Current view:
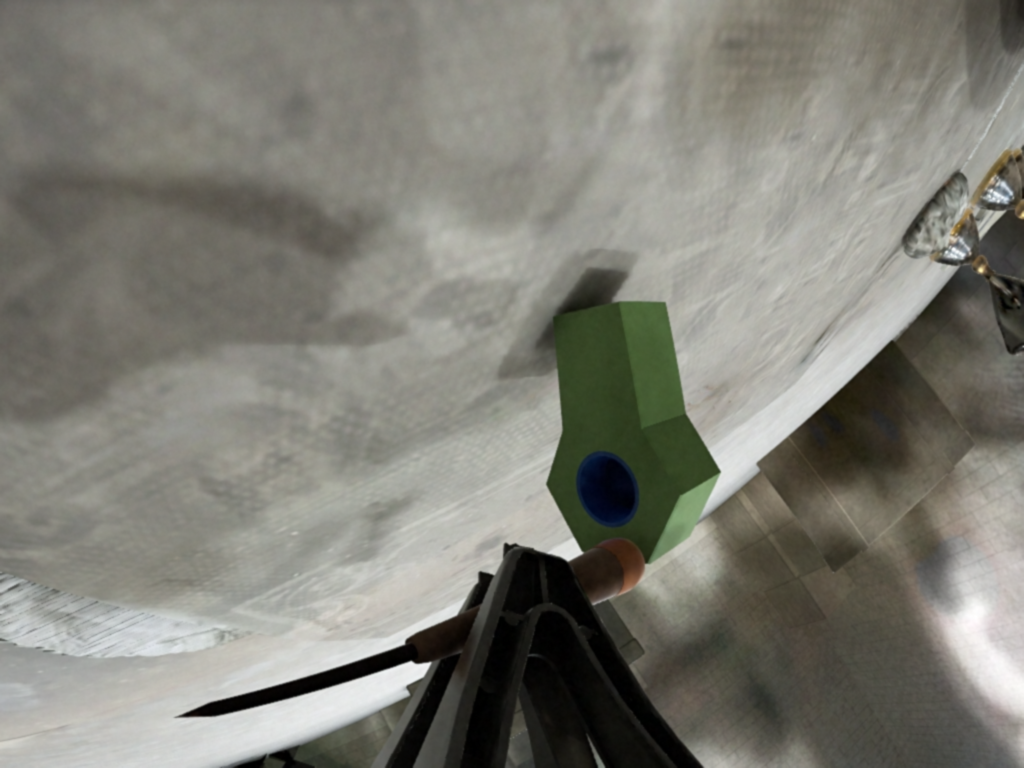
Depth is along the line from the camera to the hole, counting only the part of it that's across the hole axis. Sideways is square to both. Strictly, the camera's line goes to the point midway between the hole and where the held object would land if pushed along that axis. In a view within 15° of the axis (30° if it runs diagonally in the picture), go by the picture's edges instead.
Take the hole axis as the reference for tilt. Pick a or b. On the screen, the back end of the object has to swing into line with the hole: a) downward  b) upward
a

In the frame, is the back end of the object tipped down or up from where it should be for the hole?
up

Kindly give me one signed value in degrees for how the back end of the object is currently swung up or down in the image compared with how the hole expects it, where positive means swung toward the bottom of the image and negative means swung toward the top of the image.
-4°

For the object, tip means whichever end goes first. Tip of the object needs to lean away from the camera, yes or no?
No

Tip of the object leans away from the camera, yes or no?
Yes

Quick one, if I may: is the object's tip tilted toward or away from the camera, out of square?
Away

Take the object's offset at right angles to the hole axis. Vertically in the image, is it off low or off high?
Low

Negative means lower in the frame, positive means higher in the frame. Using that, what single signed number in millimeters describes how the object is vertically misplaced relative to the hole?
-18.6 mm

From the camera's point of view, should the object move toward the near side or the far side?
Toward the far side.
